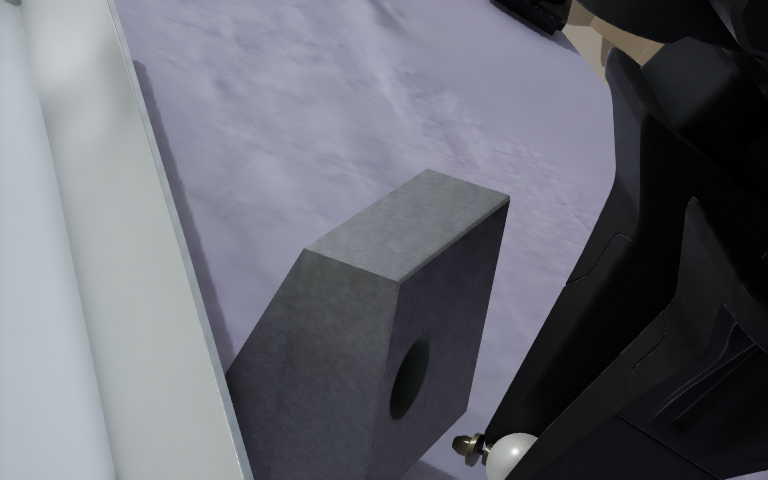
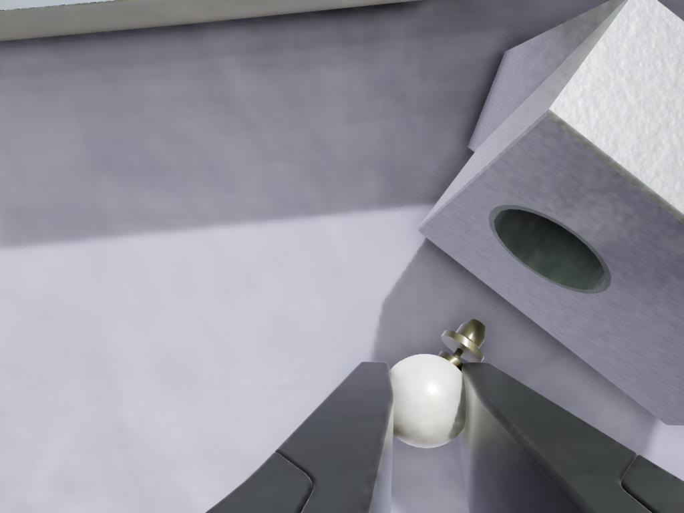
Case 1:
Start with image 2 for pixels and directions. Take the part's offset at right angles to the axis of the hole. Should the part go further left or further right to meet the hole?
right
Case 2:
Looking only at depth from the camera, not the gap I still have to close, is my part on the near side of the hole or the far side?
It's on the far side.
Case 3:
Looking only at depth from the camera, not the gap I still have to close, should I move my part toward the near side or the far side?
Toward the near side.
